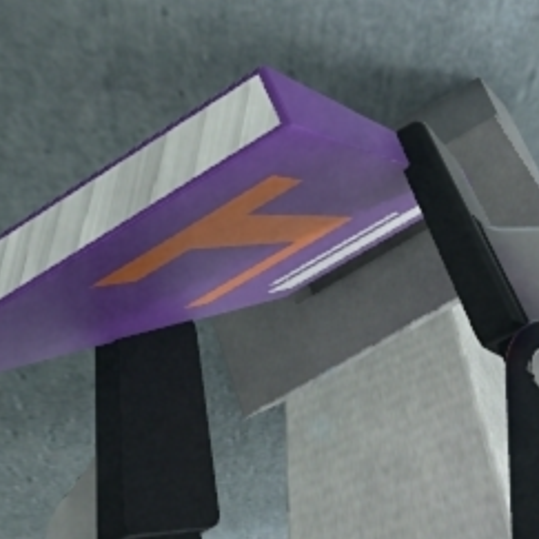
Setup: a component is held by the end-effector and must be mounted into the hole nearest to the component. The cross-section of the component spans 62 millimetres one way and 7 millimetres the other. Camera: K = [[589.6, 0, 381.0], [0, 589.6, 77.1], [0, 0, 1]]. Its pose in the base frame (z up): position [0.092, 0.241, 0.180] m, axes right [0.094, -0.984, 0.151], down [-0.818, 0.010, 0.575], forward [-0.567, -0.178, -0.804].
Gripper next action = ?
Tilt the component's tail end 4 degrees toward the top of the picture, pivoting on its leading end. Move the component 3 mm toward the bottom of the picture and 3 mm further from the camera. Then guide it straight in.
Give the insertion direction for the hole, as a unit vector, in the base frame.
[-0.73, -0.46, -0.51]
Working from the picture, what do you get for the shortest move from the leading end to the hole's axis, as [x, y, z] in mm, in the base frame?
[-2.4, 3.1, 0.6]
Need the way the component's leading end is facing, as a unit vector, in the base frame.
[-0.68, -0.45, -0.57]
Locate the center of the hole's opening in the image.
x=377, y=243
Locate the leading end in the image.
x=371, y=232
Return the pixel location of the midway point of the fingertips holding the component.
x=272, y=209
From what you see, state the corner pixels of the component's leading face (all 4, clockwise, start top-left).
x=275, y=273, x=461, y=165, x=474, y=188, x=284, y=296
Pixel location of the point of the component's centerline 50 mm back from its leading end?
x=293, y=236
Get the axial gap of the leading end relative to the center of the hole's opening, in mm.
15 mm
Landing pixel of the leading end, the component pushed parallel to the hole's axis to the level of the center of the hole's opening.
x=387, y=235
